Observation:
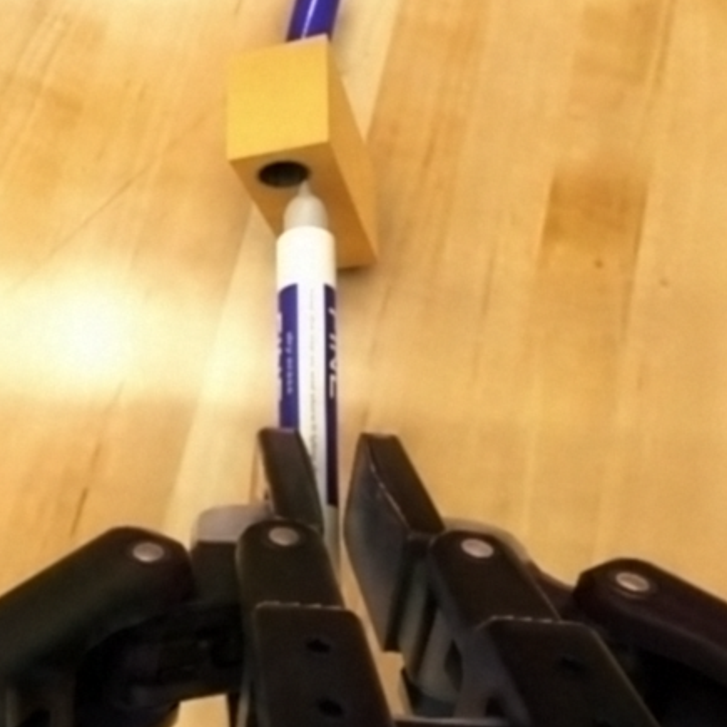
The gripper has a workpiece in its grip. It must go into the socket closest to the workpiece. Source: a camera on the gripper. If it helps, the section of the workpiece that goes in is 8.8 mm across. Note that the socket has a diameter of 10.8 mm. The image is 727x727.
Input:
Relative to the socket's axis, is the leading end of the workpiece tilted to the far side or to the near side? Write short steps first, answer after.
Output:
If it were straight, the workpiece would be seen about 61° from end-on
It's seen about 56° from end-on
Its back end leans 61 - 56 = 5° to the near side, so its leading end points to the far side
Answer: Far side

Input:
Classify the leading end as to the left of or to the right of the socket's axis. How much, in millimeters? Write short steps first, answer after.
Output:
Leading end at [304, 181], socket at [283, 174]
Gap along the axis ≈ 1.7 mm
Pushed straight in, it lands at [304, 174]
Its miss has a component of 21.4 px right
Scale that way ≈ 4.74 px/mm
Offset = 21.4 / 4.74 = 4.5 mm
Answer: Right, 4.5 mm
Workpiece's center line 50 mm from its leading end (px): [308, 399]
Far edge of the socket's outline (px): [283, 187]
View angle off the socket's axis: 60°
